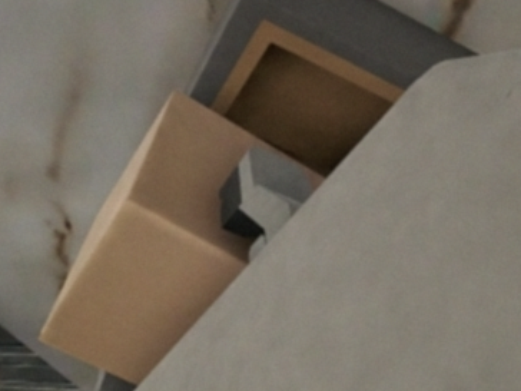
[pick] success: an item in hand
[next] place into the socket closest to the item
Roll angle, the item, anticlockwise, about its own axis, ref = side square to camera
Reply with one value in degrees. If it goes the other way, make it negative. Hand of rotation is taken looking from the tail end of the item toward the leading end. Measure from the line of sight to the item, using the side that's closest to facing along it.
-20.2
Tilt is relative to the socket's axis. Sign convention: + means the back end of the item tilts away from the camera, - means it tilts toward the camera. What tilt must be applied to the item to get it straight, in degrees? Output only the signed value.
+14.4
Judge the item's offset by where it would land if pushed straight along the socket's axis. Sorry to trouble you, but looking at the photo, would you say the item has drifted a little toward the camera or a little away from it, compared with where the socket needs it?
away
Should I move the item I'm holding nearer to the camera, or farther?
I should move it nearer.
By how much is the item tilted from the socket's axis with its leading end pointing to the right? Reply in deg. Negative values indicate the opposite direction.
-2.5
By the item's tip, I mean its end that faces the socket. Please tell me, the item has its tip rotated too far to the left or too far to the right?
Too far to the left.
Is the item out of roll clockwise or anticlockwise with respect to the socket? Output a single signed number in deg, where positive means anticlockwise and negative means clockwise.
-5.3
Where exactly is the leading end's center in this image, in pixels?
[209, 200]
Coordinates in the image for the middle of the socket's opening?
[305, 142]
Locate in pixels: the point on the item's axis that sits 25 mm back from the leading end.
[198, 246]
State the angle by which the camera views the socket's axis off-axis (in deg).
43.5
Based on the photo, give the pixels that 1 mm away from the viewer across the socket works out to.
2.0
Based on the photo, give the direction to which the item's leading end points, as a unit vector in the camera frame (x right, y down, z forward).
[0.13, -0.60, 0.79]
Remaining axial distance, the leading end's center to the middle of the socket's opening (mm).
30 mm
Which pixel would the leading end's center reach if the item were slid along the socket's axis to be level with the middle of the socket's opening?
[224, 139]
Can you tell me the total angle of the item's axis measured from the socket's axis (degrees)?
14.7
